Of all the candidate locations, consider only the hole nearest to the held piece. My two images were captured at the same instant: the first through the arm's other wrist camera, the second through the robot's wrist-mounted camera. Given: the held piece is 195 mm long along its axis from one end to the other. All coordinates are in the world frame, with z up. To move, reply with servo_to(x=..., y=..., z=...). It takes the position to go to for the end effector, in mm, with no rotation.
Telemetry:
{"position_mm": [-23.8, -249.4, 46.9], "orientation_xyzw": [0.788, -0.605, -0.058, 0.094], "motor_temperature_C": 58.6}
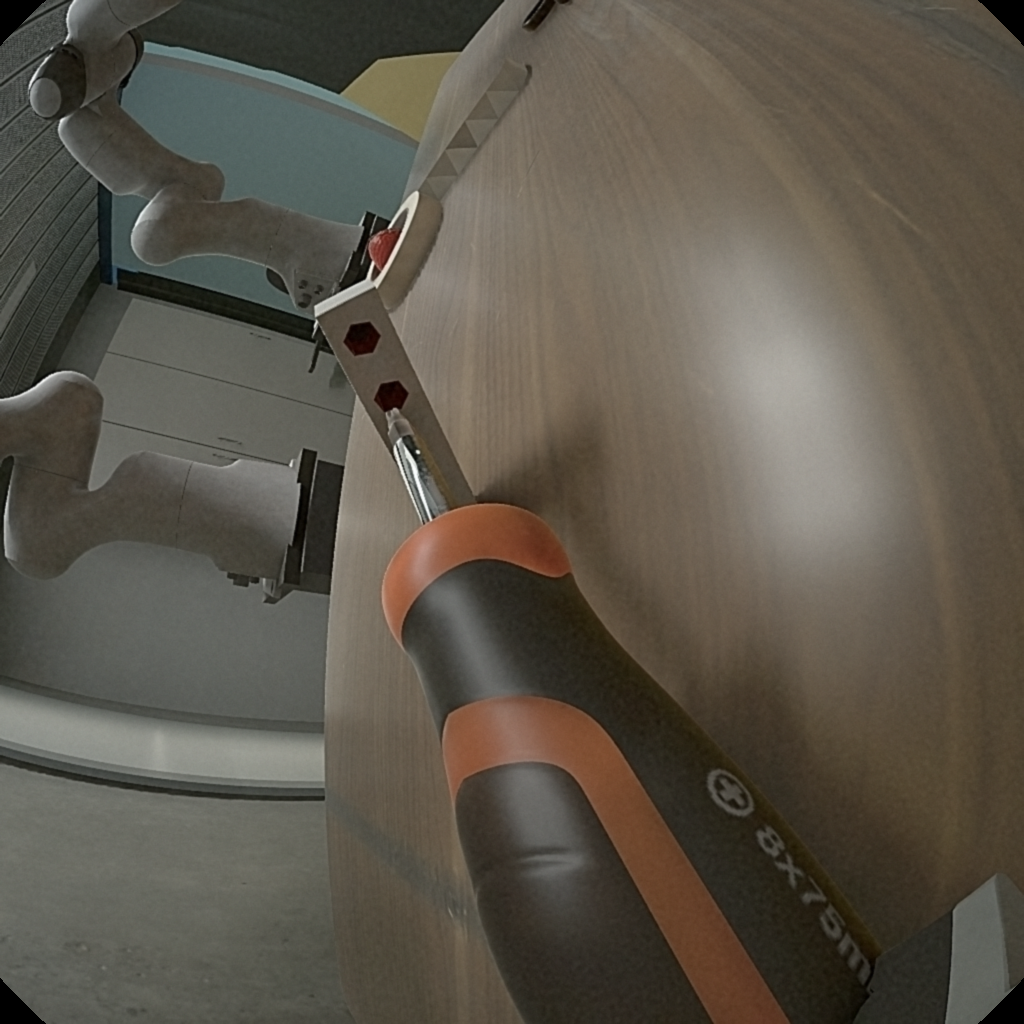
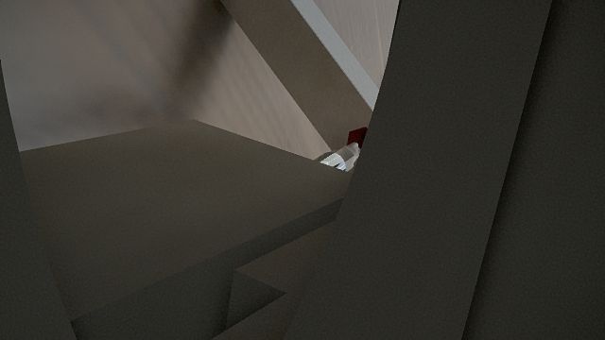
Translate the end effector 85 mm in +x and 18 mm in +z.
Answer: servo_to(x=61.2, y=-249.4, z=64.9)
